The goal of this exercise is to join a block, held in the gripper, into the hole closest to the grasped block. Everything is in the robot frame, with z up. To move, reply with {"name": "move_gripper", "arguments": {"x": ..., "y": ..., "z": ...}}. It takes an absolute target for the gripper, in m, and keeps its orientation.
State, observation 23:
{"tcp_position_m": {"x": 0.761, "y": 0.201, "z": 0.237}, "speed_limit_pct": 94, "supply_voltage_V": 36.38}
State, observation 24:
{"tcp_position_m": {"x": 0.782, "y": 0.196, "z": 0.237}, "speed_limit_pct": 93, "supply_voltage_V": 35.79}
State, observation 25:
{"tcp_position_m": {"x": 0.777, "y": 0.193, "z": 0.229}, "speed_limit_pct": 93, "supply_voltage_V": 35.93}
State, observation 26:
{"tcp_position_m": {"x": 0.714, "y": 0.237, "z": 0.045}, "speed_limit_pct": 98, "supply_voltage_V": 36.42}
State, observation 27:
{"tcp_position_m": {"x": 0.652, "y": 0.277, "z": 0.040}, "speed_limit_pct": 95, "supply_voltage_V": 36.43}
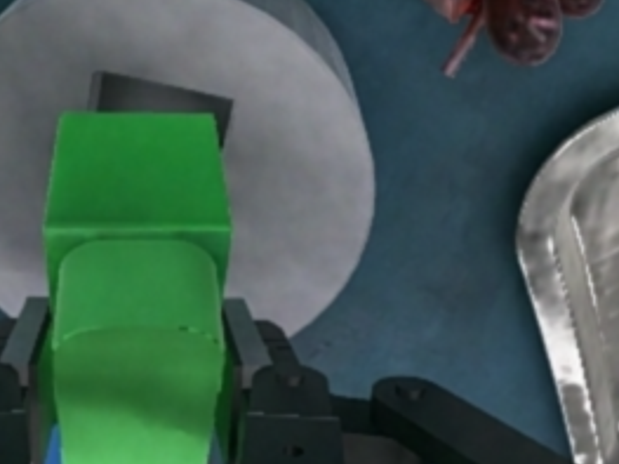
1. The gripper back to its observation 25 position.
{"name": "move_gripper", "arguments": {"x": 0.777, "y": 0.193, "z": 0.229}}
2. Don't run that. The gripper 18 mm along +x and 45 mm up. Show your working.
Now at {"x": 0.652, "y": 0.277, "z": 0.040}
Move by {"x": 0.018, "y": 0.000, "z": 0.045}
x: 0.652 + 0.018 = 0.670
y: 0.277 + 0.000 = 0.277
z: 0.040 + 0.045 = 0.085
Answer: {"name": "move_gripper", "arguments": {"x": 0.670, "y": 0.277, "z": 0.085}}
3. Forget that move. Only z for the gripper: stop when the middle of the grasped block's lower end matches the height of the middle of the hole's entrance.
{"name": "move_gripper", "arguments": {"x": 0.652, "y": 0.277, "z": 0.027}}
